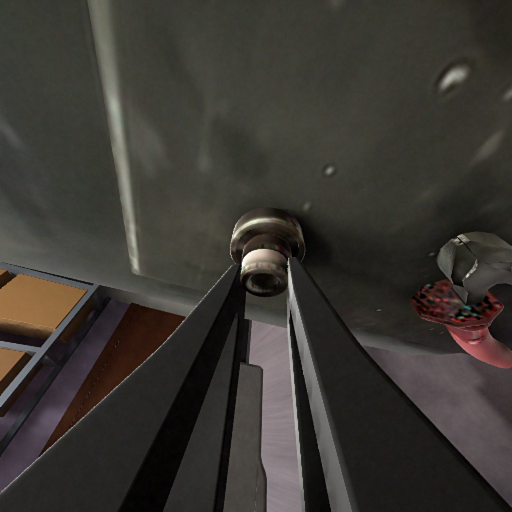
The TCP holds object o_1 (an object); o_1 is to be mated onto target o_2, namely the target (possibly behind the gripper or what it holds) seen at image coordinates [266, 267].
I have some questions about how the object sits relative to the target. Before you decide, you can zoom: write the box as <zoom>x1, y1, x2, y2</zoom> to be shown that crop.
<zoom>210, 210, 310, 310</zoom>
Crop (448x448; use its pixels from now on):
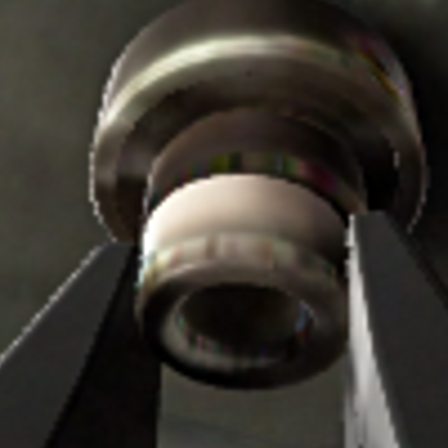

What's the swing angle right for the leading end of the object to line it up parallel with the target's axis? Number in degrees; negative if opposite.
-1

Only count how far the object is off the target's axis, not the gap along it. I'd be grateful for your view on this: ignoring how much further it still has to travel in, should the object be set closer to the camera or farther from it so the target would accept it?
farther

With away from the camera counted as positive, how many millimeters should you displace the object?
3.0 mm
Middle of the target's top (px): (254, 258)
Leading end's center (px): (247, 242)
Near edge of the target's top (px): (256, 172)
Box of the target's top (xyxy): [139, 174, 371, 328]
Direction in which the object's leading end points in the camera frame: [0.07, -0.70, 0.71]
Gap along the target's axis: 0.9 mm
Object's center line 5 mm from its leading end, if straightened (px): (246, 292)
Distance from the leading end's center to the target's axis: 3.0 mm
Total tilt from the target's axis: 1 degree
